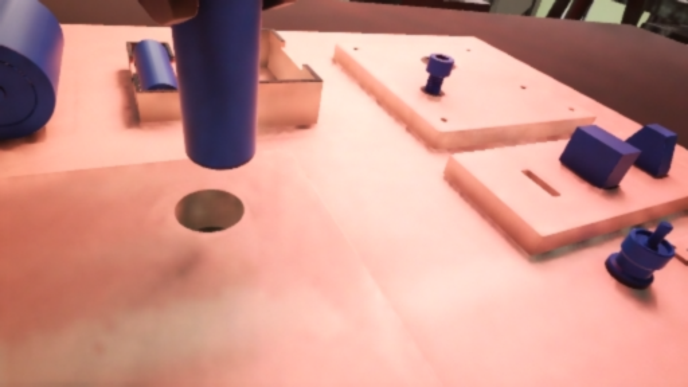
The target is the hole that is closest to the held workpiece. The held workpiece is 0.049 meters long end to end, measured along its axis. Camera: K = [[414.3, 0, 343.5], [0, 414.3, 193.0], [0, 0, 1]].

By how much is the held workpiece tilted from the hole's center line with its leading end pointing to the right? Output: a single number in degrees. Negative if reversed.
1

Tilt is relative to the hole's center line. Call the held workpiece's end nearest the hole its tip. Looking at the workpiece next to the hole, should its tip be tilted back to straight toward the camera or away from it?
Its tip should be tilted back toward the camera.

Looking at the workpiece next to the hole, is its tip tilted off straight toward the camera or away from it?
Its tip is tilted off away from the camera.

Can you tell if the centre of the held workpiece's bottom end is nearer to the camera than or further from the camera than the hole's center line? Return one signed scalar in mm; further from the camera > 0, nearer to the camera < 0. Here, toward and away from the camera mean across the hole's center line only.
-2.2

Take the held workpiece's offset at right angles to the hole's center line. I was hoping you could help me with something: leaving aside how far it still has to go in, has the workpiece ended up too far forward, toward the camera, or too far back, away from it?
forward

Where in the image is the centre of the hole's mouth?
(210, 209)

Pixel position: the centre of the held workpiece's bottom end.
(221, 148)

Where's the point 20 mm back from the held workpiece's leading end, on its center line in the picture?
(218, 70)

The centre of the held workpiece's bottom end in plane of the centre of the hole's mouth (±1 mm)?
no

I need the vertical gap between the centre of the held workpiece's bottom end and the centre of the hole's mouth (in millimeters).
19.9

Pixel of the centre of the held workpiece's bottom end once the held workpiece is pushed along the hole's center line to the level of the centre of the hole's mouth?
(222, 214)

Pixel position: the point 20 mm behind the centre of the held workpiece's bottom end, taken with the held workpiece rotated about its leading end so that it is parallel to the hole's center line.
(220, 64)

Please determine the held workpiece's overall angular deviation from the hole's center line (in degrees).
8
